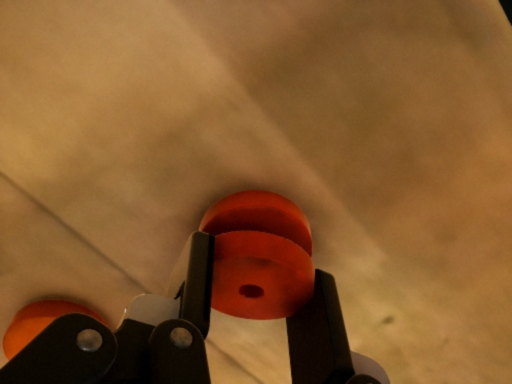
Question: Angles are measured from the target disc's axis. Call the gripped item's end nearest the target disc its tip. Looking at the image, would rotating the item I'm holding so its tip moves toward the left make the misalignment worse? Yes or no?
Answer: No

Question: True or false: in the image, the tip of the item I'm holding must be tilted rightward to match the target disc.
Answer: False

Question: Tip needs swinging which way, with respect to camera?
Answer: Away from the camera.

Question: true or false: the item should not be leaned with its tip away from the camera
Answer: false
